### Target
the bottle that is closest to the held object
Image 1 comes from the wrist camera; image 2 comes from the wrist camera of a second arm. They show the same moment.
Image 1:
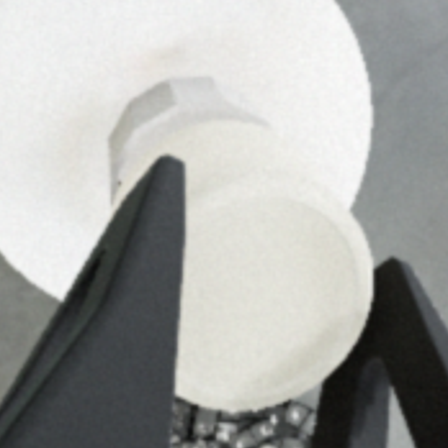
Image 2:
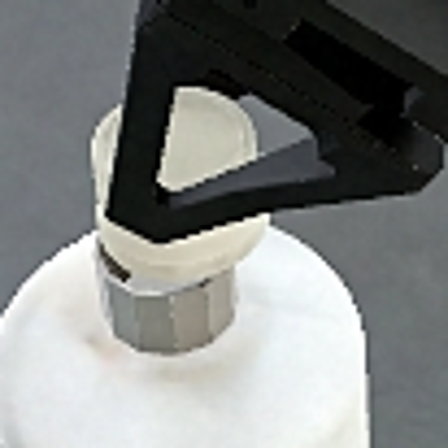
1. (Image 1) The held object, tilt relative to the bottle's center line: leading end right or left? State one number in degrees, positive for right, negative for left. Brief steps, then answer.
Leading end at [223, 230]
20 mm back along its center line: [247, 283]
If it were straight, that would be at [245, 284]
The difference has a component of 3.0 px right
At about 6.81 px/mm, that's 3.0 / 6.81 = 0.4 mm
Its back end leans asin(0.4 / 20) = 1° that way, so its leading end points left
Answer: -1

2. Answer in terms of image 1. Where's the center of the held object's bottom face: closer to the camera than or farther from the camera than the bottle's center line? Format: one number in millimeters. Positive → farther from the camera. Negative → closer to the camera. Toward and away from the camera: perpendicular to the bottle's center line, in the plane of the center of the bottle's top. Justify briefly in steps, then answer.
Image 1: leading end at [223, 230], bottle at [203, 189]
Image 2: leading end at [185, 221], bottle at [163, 245]
Let g be the gap along the axis, d the offset away from image 1's camera, and s the offset to the right in image 1
s ≈ 0.7 mm
In image 1 it looks 7.9 mm out along the axis: 0.38 g + 0.93 d - 0.01 s = 7.9
In image 2 it looks 5.0 mm out along the axis: 0.7 g + 0.41 d + 0.59 s = 5.0
Solving: g = 2.1 mm, d = 7.7 mm
Answer: +7.7
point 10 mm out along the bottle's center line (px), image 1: [211, 211]
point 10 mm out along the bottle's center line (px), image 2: [159, 214]
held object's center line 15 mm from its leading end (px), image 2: [178, 173]
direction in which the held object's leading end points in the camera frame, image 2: [-0.01, 0.59, 0.81]
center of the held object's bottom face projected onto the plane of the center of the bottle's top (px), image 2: [186, 227]
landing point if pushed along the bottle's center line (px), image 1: [221, 225]
